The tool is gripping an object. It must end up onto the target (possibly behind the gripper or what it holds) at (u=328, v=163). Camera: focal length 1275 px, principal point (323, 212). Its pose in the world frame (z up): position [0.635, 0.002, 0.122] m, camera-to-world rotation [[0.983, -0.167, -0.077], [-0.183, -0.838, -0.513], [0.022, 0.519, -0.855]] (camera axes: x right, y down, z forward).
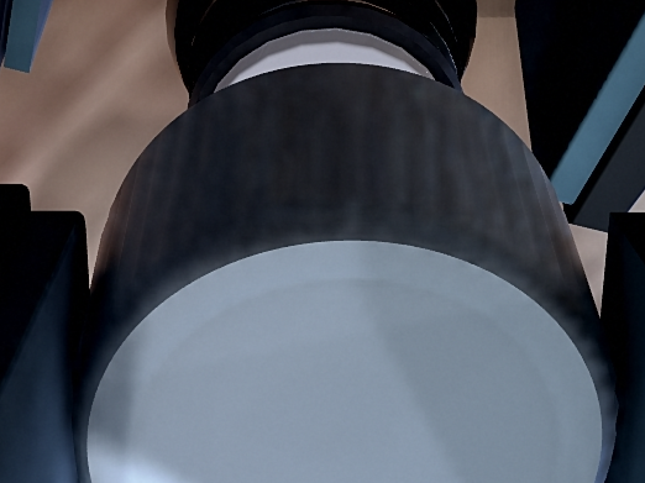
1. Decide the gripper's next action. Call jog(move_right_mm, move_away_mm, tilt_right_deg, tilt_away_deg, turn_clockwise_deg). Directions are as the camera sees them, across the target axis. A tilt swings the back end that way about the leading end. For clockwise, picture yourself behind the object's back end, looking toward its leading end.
jog(0.0, -1.6, 0, 1, 0)

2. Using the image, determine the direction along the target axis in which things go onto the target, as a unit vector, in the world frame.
[0.00, 0.00, -1.00]

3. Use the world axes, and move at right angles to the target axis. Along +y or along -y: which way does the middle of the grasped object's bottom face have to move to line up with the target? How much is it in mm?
+y, 1.6 mm

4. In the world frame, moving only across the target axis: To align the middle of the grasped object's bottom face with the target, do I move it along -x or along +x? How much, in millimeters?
+x, 0.2 mm
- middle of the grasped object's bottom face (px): (335, 275)
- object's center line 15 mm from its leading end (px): (344, 445)
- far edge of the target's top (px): (334, 272)
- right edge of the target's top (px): (460, 156)
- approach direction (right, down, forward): [-0.02, -0.52, 0.85]
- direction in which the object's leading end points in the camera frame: [-0.02, -0.50, 0.86]

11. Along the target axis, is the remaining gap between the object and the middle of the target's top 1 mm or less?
no
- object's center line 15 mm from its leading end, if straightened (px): (344, 449)
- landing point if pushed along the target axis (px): (330, 185)
